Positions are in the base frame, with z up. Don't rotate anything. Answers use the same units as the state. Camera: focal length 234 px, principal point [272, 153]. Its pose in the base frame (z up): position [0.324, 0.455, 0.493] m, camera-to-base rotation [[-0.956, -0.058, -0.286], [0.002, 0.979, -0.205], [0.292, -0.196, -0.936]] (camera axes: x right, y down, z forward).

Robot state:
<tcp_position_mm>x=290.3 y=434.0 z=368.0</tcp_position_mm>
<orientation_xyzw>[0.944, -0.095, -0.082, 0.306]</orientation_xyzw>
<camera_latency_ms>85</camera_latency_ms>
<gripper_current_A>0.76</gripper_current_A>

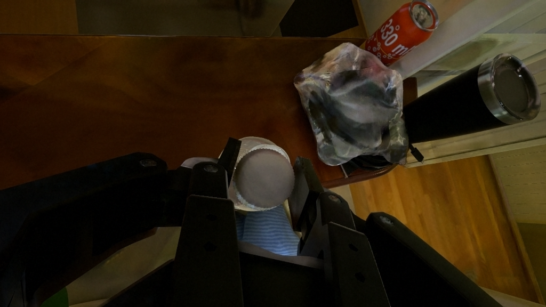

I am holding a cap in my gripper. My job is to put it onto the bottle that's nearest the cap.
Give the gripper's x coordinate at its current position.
290.3 mm
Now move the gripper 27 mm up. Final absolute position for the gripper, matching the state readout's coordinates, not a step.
x=290.3 y=434.0 z=395.0
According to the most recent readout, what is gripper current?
0.76 A
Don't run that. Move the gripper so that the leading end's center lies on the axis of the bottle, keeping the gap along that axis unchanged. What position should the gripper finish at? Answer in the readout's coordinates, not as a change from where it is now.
x=278.8 y=420.7 z=368.0
